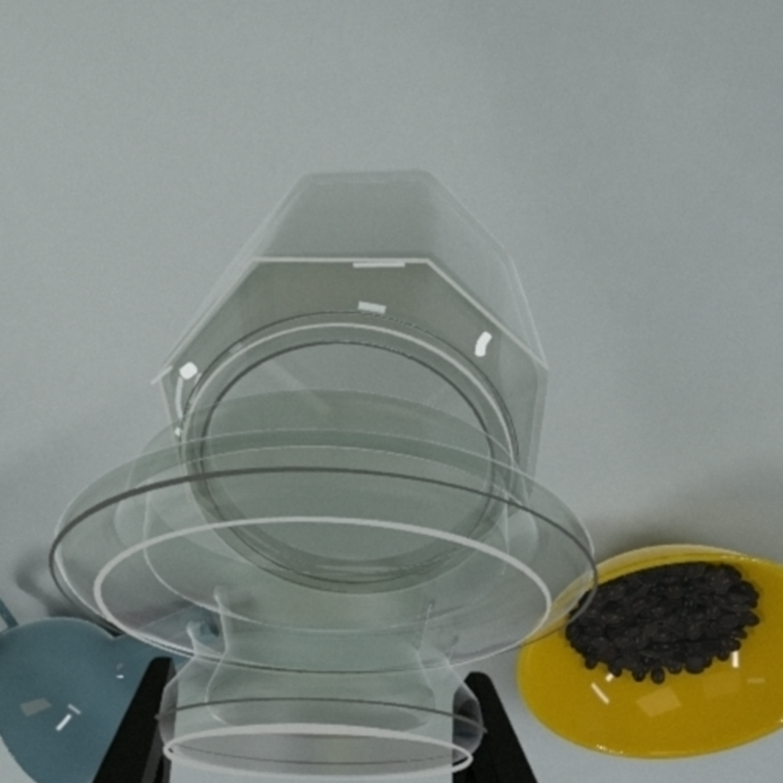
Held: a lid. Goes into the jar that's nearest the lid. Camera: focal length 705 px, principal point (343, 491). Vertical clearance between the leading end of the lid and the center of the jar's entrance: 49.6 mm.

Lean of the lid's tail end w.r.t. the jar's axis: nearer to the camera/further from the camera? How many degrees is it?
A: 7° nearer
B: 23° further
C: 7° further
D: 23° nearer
B

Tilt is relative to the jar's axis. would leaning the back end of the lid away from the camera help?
no

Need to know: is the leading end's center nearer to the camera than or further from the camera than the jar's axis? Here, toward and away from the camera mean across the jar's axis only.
nearer

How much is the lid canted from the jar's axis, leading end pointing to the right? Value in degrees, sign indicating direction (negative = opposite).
-6

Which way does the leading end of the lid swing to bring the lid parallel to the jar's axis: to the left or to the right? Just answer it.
right
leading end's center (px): (328, 502)
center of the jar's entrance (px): (346, 478)
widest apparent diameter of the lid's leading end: 393 px
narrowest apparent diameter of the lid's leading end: 194 px
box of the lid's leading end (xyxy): [132, 382, 524, 577]
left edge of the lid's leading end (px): (134, 490)
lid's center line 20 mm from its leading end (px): (324, 596)
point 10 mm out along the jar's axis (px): (343, 500)
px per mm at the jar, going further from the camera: 2.9
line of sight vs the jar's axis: 36°
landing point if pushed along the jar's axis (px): (349, 385)
